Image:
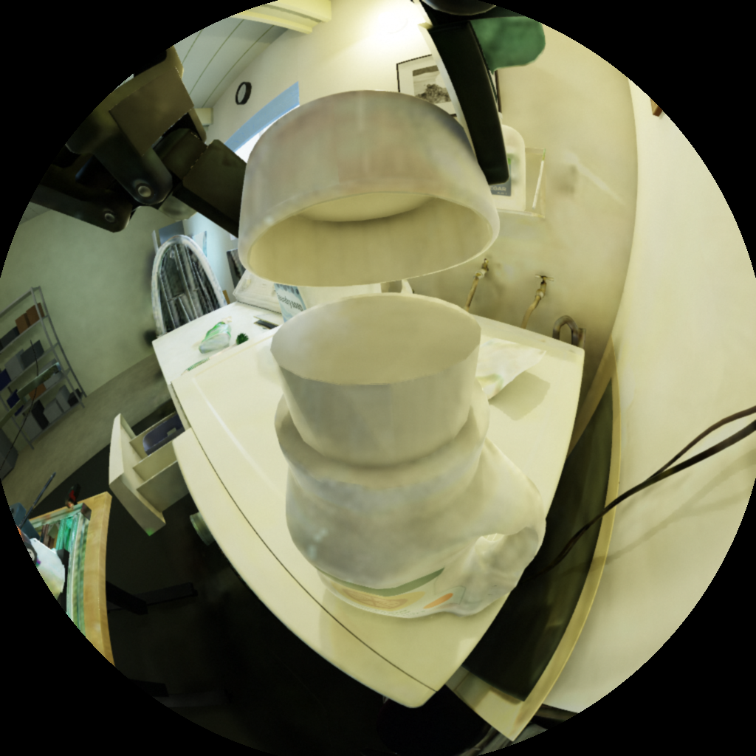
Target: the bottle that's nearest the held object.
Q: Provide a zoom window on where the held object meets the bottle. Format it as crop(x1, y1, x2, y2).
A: crop(220, 60, 570, 410)
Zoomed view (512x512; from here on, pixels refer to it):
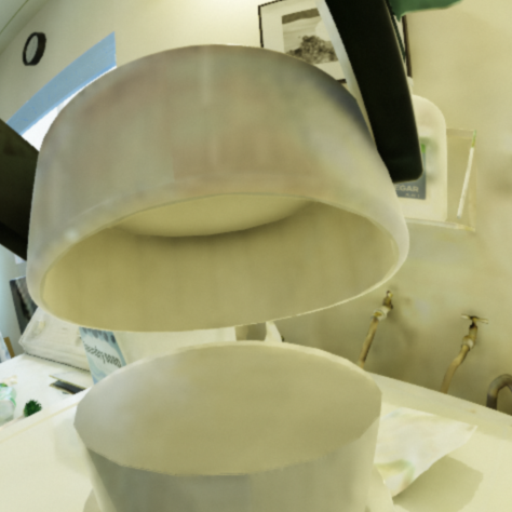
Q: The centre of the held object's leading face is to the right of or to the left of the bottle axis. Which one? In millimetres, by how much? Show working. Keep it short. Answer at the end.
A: Bottom at [221, 288], bottle at [226, 384]
Gap along the axis ≈ 17.4 mm
Pushed straight on, it lands at [228, 383]
Its miss has a component of 2.0 px to the right
Scale that way ≈ 5.54 px/mm
Offset = 2.0 / 5.54 = 0.4 mm
Answer: 0.4 mm right
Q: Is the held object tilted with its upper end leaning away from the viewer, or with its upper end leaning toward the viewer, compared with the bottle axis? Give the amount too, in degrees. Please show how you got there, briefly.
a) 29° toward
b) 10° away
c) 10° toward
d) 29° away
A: If it were straight, the held object would be seen about 81° from end-on
It's seen about 110° from end-on
Its upper end leans 110 - 81 = 29° away from the viewer, so its bottom points toward the viewer
Answer: d
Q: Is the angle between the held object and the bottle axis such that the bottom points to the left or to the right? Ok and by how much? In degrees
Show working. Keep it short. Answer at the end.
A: Bottom at [221, 288]
20 mm back along its center line: [209, 190]
If it were straight, that would be at [212, 170]
The difference has a component of 4.8 px to the left
At about 6.02 px/mm, that's 4.8 / 6.02 = 0.8 mm
Its upper end leans asin(0.8 / 20) = 2° that way, so its bottom points to the right
Answer: 2° right
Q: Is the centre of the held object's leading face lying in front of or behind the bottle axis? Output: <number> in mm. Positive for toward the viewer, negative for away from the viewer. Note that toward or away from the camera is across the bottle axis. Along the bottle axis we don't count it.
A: -0.3
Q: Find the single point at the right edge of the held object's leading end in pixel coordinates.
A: [395, 280]
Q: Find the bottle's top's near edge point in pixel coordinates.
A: [232, 474]
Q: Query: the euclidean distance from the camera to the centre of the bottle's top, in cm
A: 7.2 cm
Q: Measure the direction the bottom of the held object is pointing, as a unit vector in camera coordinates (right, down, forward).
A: [0.11, 0.99, 0.11]
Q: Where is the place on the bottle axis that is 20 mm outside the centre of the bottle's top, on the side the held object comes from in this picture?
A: [218, 273]
